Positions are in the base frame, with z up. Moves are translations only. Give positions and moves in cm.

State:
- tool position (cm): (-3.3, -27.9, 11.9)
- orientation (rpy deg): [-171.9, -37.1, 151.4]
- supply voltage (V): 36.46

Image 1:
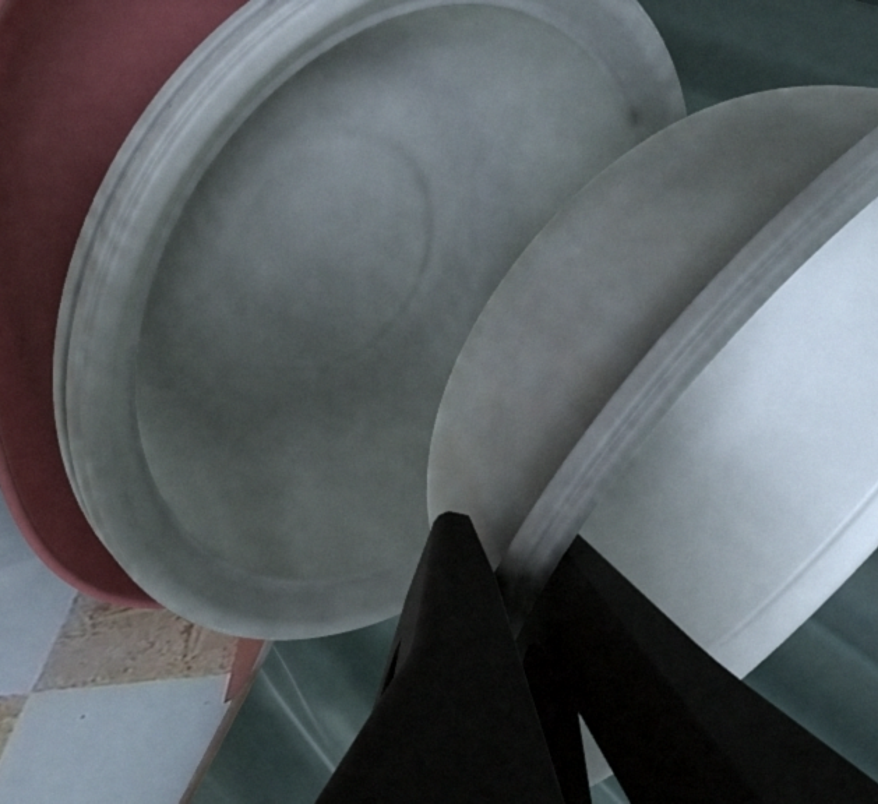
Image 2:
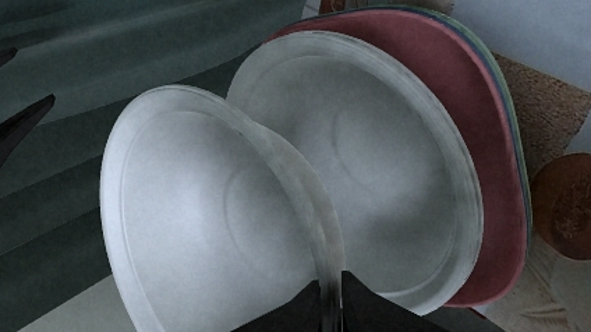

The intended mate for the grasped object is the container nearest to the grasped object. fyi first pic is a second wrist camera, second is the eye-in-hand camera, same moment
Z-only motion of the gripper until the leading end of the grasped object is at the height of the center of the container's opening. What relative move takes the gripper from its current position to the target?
(0.0, 0.0, -2.5)

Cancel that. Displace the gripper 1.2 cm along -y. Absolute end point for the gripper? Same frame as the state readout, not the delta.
(-3.3, -29.1, 11.9)

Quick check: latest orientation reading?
[-171.9, -37.1, 151.4]
